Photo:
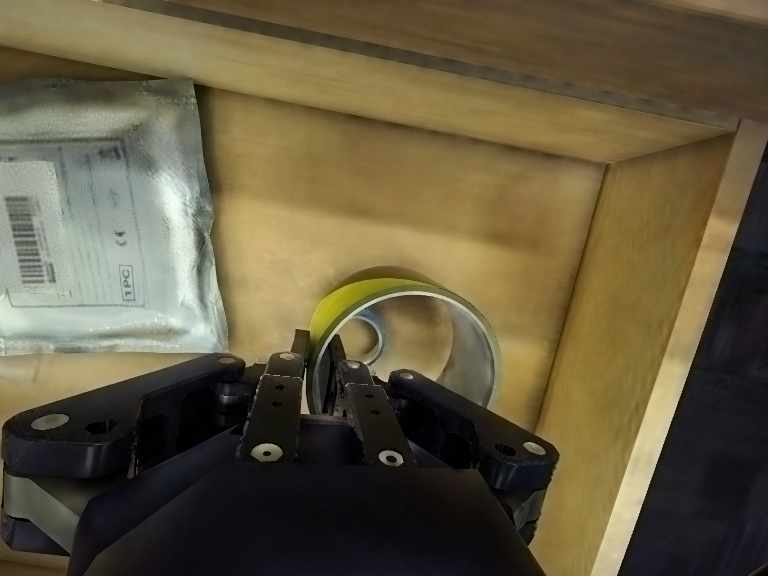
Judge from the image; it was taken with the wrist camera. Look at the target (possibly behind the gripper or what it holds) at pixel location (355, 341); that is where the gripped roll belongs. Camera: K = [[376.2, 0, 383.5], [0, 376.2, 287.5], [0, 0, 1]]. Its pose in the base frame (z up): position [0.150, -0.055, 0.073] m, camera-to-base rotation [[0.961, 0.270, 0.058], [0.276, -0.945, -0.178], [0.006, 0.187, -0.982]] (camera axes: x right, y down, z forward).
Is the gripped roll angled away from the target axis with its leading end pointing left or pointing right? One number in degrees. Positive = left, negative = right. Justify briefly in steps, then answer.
Leading end at x=386, y=341
30 mm back along its center line: x=397, y=363
If it were straight, that would be at x=387, y=362
The difference has a component of 10.7 px right
At about 2.07 px/mm, that's 10.7 / 2.07 = 5.2 mm
Its tail end leans asin(5.2 / 30) = 10° that way, so its leading end points left
So: +10
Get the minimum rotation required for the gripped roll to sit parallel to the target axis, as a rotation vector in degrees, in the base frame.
[2, -10, 0]
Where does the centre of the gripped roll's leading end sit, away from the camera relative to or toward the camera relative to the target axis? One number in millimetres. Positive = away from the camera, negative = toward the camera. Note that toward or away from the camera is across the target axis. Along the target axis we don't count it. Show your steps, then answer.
Leading end at x=386, y=341, target at x=355, y=341
Gap along the axis ≈ 9.6 mm
Pushed straight on, it lands at x=386, y=336
Its miss has a component of 7.6 px toward the camera
Scale that way ≈ 1.64 px/mm
Offset = 7.6 / 1.64 = 4.6 mm
So: -4.6
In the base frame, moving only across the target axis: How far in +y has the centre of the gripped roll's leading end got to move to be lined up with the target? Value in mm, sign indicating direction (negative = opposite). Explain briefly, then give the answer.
Move right ≈ -17.6 mm, along [0.98, 0.19, 0.00]
Move away from the camera ≈ 4.7 mm, along [0.19, -0.98, 0.00]
y: -17.6 × 0.19 + 4.7 × -0.98 = -8.0 mm
So: -8.0
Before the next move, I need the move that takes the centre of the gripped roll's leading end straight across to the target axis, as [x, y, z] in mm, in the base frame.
[-16.4, -7.9, 0.0]
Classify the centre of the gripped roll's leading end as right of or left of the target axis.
Right
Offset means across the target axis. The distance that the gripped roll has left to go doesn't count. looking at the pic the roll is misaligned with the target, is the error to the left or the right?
to the right
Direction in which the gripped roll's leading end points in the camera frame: [-0.18, -0.20, 0.96]
